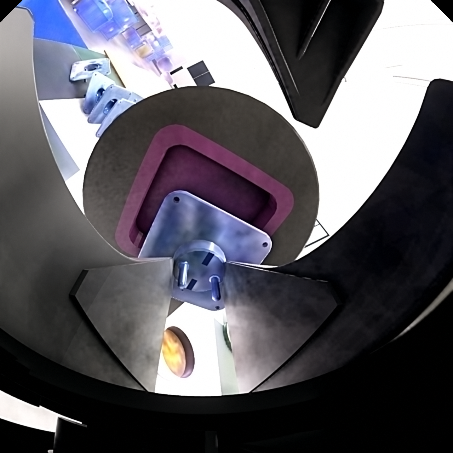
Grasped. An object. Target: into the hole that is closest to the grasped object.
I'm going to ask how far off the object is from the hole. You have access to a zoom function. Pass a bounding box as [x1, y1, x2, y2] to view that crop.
[100, 40, 350, 290]
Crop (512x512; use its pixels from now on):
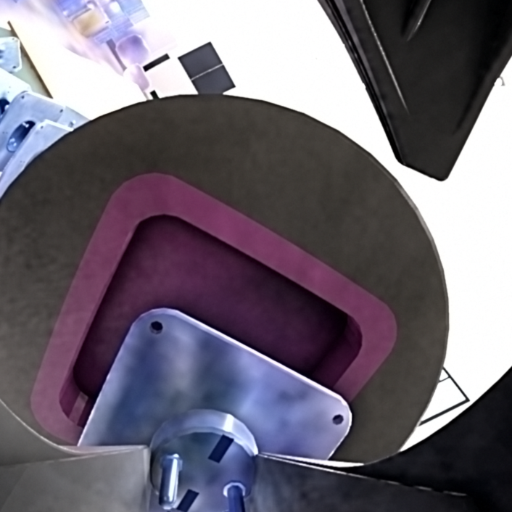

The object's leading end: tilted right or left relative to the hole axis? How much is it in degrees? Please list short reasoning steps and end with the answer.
Leading end at [203, 450]
20 mm back along its center line: [203, 495]
If it were straight, that would be at [202, 503]
The difference has a component of 1.1 px right
At about 4.09 px/mm, that's 1.1 / 4.09 = 0.3 mm
Its rear end leans asin(0.3 / 20) = 1° that way, so its leading end points left
So: Left, 1 degree

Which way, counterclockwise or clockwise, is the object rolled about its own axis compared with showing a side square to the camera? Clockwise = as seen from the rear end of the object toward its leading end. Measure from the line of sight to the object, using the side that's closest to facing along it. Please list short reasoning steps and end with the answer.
Across its leading end, its midline runs from [96, 402] to [298, 490]
Square to the camera, that would run from [90, 448] to [316, 449]
So it's rolled about 27° clockwise
So: Clockwise

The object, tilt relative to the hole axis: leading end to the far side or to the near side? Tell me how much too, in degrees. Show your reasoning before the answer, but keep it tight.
If it were straight, the object would be seen about 41° from end-on
It's seen about 33° from end-on
Its rear end leans 41 - 33 = 8° to the near side, so its leading end points to the far side
So: Far side, 8 degrees

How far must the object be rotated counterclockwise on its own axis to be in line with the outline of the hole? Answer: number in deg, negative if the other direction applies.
0

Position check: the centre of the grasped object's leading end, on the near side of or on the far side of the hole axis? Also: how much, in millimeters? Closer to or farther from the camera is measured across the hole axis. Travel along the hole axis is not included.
Far side, 20.4 mm
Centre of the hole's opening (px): [203, 374]
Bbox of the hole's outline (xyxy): [51, 200, 376, 493]
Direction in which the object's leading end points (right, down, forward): [-0.11, -0.41, 0.91]
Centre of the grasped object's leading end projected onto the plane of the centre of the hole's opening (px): [203, 433]
